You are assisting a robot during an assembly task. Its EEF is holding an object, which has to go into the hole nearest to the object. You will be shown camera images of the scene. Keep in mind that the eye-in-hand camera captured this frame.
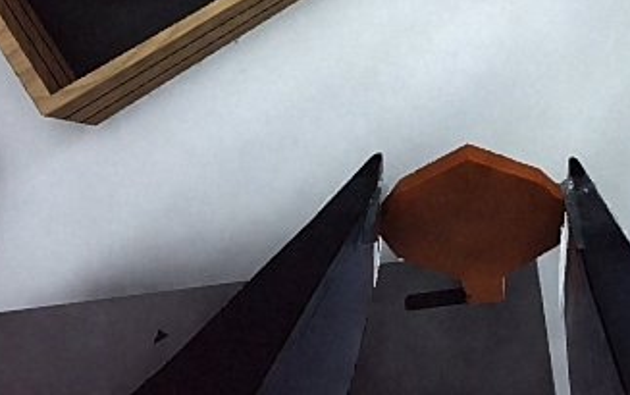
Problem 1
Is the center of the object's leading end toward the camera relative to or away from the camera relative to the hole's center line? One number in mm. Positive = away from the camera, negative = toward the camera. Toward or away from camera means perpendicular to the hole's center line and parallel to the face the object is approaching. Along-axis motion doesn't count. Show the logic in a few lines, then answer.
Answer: Leading end at (485, 295), hole at (453, 296)
Gap along the axis ≈ 21.0 mm
Pushed straight in, it lands at (489, 346)
Its miss has a component of 56.3 px toward the camera
Scale that way ≈ 4.53 px/mm
Offset = 56.3 / 4.53 = 12.4 mm
=> -12.4

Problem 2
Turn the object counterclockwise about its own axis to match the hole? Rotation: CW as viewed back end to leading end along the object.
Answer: yes

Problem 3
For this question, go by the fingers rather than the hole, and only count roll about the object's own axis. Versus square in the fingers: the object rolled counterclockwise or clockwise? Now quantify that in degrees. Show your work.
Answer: Across its leading end, its midline runs from (466, 296) to (504, 293)
Square in the fingers, that would run from (466, 295) to (504, 295)
So it's rolled about 4° counterclockwise
=> counterclockwise, 4°

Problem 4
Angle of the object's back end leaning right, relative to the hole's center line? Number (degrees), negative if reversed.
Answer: -2

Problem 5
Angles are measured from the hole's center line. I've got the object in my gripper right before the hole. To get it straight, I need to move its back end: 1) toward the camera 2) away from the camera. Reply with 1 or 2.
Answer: 2

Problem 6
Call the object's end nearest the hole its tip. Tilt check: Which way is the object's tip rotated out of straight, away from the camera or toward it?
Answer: The tip is rotated 10° away from the camera.

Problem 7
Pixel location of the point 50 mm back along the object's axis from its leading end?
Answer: (469, 177)

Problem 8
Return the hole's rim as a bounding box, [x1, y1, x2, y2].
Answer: [404, 282, 502, 311]

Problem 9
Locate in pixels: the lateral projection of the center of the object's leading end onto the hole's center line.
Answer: (447, 245)
